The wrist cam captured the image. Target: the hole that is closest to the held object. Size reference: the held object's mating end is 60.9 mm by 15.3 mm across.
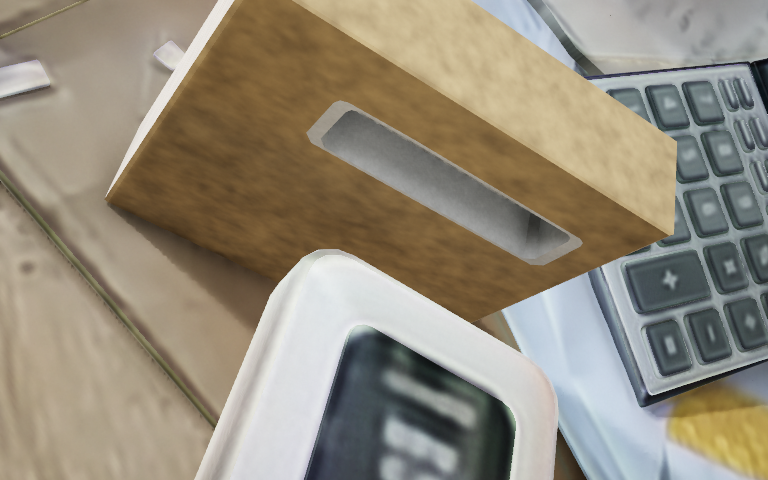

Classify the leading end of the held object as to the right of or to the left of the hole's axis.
Right
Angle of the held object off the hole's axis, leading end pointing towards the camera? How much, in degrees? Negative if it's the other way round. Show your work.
If it were straight, the held object would be seen about 64° from end-on
It's seen about 56° from end-on
Its tail end leans 64 - 56 = 8° nearer to the camera, so its leading end points further from the camera
Answer: -8
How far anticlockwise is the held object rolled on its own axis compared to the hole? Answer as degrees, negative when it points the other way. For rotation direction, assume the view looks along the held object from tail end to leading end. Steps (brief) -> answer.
Across its leading end, its midline runs from [318, 256] to [525, 373]
Matched to the hole, that would run from [320, 254] to [522, 374]
So it's rolled about 2° anticlockwise
Answer: 2
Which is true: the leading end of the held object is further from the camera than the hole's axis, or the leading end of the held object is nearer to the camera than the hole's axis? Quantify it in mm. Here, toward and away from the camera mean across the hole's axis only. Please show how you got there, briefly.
Leading end at [426, 317], hole at [449, 191]
Gap along the axis ≈ 34.6 mm
Pushed straight in, it lands at [455, 179]
Its miss has a component of 13.2 px nearer to the camera
Scale that way ≈ 2.62 px/mm
Offset = 13.2 / 2.62 = 5.0 mm
Answer: Nearer, 5.0 mm
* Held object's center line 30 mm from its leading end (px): [394, 455]
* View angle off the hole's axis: 55°
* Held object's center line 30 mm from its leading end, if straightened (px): [395, 464]
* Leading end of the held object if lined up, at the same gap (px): [420, 327]
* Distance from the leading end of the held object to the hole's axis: 5.1 mm
